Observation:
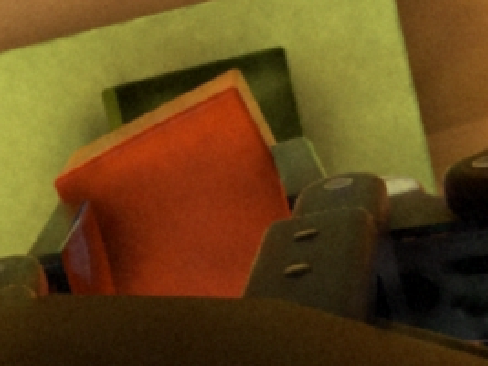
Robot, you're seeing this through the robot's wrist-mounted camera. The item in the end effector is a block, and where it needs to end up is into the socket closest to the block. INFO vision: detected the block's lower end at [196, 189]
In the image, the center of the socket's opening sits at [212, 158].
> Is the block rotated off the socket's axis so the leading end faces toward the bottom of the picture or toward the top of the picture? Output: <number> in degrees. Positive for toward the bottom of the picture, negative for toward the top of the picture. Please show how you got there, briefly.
Leading end at [196, 189]
20 mm back along its center line: [192, 214]
If it were straight, that would be at [189, 210]
The difference has a component of 3.4 px toward the bottom of the picture
At about 5.45 px/mm, that's 3.4 / 5.45 = 0.6 mm
Its tail end leans asin(0.6 / 20) = 2° that way, so its leading end points toward the top of the picture
Final answer: -2
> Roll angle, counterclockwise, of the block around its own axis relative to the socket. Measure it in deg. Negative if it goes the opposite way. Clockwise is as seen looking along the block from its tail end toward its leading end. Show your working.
Across its leading end, its midline runs from [114, 230] to [280, 147]
Matched to the socket, that would run from [106, 210] to [287, 168]
So it's rolled about 14° counterclockwise
Final answer: 14
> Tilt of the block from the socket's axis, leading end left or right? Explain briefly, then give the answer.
Leading end at [196, 189]
20 mm back along its center line: [192, 214]
If it were straight, that would be at [189, 210]
The difference has a component of 3.8 px right
At about 5.53 px/mm, that's 3.8 / 5.53 = 0.7 mm
Its tail end leans asin(0.7 / 20) = 2° that way, so its leading end points left
Final answer: Left
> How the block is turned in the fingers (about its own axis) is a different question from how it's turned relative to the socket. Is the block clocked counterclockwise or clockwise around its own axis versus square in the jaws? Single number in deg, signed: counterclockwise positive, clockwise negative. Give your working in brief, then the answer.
Across its leading end, its midline runs from [114, 230] to [280, 147]
Square in the fingers, that would run from [107, 211] to [287, 166]
So it's rolled about 13° counterclockwise
Final answer: 13
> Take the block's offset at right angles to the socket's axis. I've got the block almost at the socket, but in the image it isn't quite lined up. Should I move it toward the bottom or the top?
top
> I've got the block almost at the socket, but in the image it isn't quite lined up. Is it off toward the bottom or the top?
bottom
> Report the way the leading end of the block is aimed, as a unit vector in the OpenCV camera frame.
[0.05, -0.15, 0.99]
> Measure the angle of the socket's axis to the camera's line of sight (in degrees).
10
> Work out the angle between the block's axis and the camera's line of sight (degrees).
13
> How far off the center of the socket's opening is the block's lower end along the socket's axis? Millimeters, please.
Unclear when looking along the axis: probably 0 to 18 mm. A look from the side would help.
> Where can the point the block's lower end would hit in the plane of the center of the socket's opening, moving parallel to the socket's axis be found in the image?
[196, 187]
